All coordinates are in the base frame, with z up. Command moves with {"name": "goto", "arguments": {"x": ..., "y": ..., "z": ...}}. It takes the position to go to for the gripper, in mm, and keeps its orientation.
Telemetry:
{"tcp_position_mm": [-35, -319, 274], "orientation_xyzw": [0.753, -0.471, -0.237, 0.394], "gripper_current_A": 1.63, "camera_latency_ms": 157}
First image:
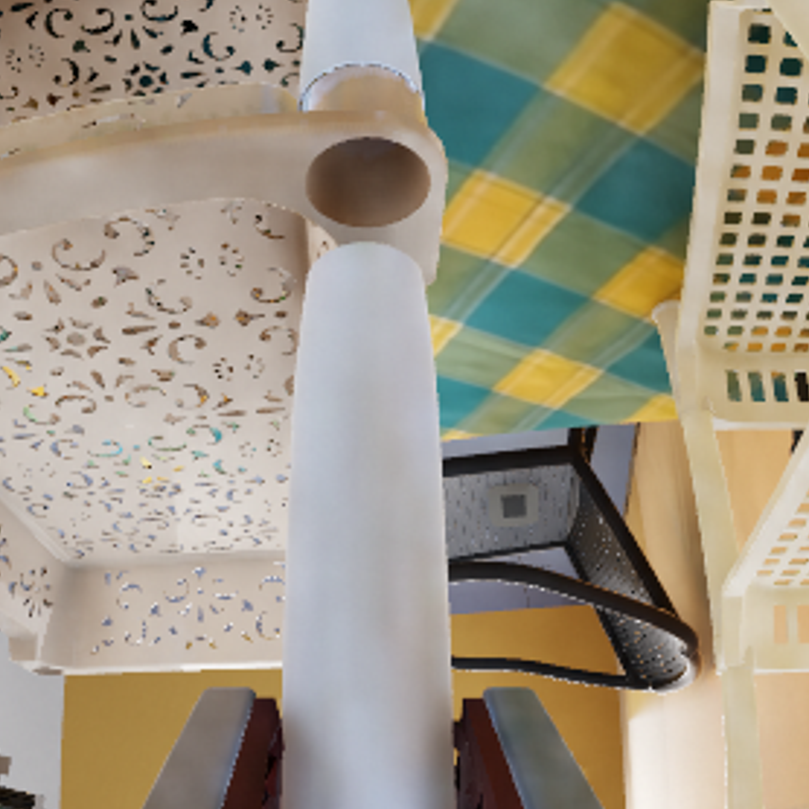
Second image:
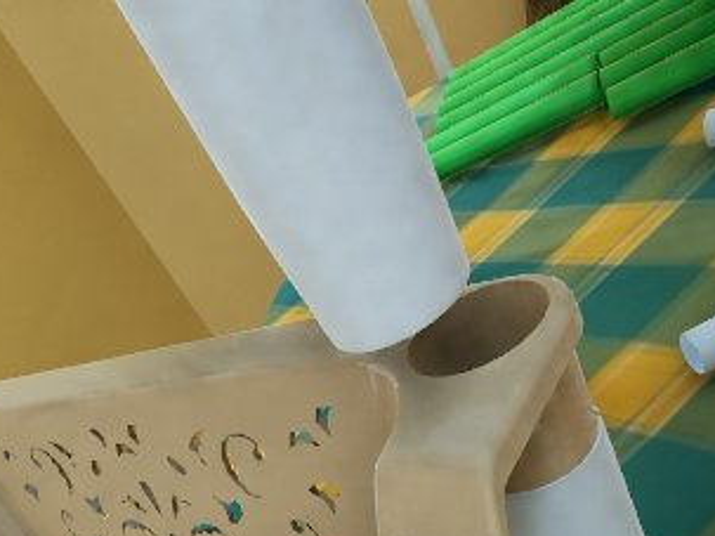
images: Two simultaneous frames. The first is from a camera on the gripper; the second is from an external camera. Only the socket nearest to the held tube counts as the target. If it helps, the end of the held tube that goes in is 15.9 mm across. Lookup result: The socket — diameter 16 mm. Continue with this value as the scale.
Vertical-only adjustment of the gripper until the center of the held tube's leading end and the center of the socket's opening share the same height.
{"name": "goto", "arguments": {"x": -35, "y": -319, "z": 264}}
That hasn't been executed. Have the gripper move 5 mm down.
{"name": "goto", "arguments": {"x": -35, "y": -319, "z": 269}}
